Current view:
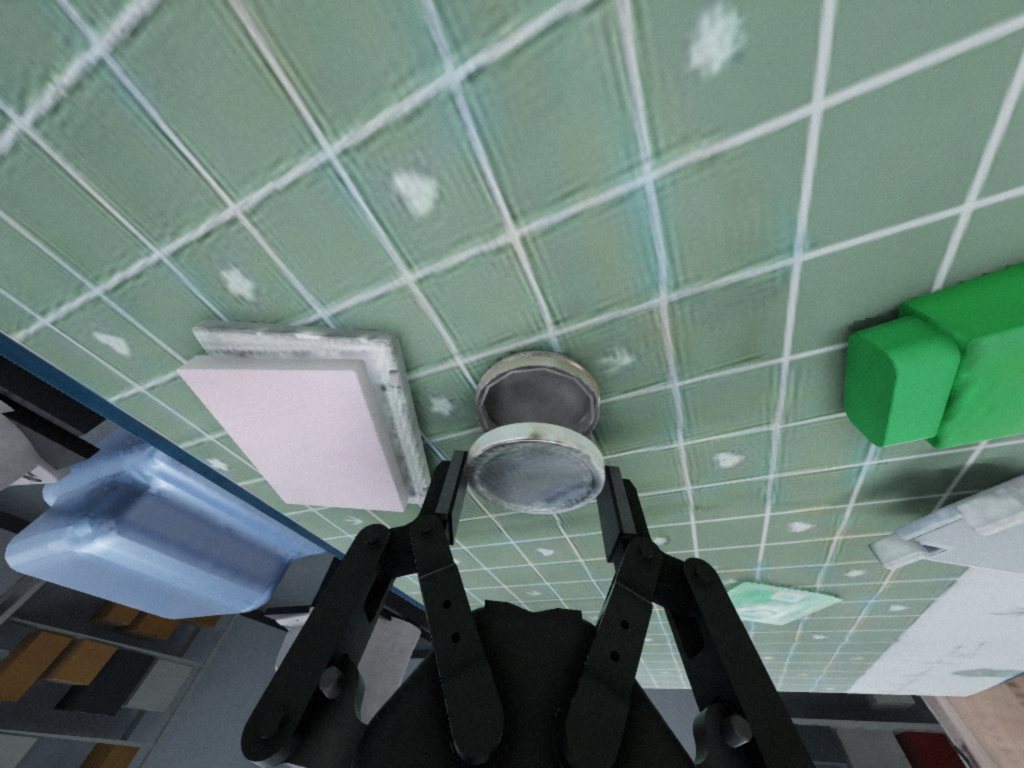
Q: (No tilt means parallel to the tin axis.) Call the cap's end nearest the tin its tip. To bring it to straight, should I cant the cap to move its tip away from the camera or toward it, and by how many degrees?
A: Tip away from the camera, 3°
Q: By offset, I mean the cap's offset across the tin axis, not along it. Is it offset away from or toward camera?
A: Away
